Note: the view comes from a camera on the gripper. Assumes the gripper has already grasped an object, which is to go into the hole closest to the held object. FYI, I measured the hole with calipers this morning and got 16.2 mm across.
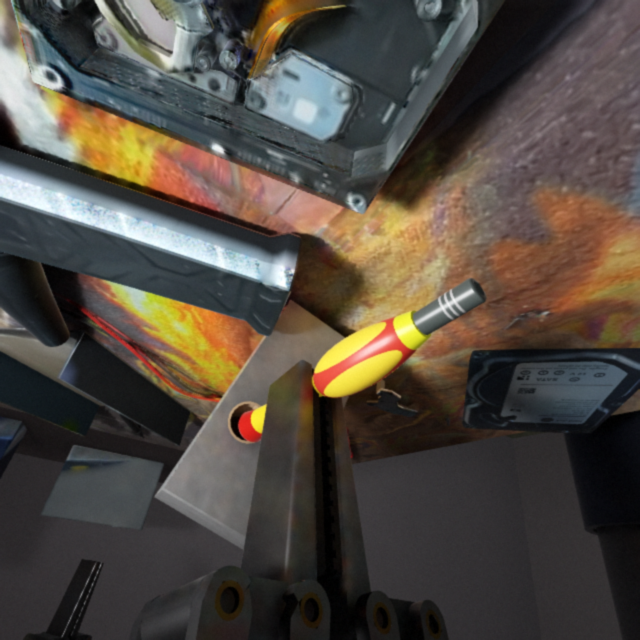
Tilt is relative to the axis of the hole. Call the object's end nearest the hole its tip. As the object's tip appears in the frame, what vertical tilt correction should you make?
Tip tilted up

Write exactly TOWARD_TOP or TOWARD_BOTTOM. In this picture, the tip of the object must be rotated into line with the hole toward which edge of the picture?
TOWARD_TOP

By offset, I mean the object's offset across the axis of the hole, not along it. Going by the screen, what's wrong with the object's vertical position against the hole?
It's low

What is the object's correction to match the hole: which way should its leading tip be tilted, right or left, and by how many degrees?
Right, 16 degrees
